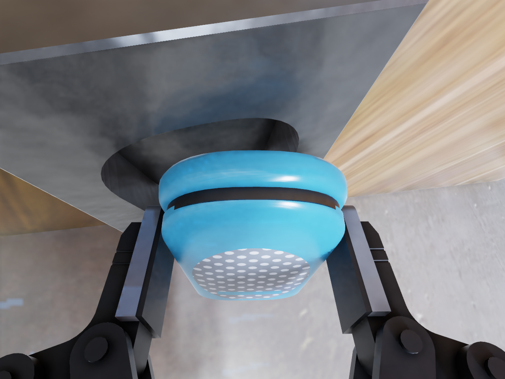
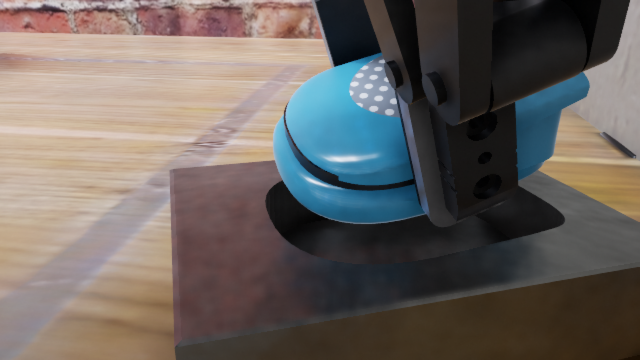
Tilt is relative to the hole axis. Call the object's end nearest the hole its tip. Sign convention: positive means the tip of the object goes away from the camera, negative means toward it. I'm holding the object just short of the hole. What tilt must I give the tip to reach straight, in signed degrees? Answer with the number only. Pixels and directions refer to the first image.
-7

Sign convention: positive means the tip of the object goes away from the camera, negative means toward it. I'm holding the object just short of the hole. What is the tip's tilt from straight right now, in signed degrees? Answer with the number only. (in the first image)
7

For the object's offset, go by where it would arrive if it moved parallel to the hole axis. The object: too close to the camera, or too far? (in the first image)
Too far

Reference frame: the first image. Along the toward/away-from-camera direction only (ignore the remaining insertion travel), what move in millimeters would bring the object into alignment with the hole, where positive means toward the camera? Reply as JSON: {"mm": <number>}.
{"mm": 5.1}

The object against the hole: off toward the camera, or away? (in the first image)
away

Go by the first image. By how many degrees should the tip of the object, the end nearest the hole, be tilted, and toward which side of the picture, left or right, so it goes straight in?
14° to the left

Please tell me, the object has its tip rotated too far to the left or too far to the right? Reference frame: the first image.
Too far to the right.

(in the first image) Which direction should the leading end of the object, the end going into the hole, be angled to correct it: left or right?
left

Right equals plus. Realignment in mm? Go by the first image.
-12.0 mm
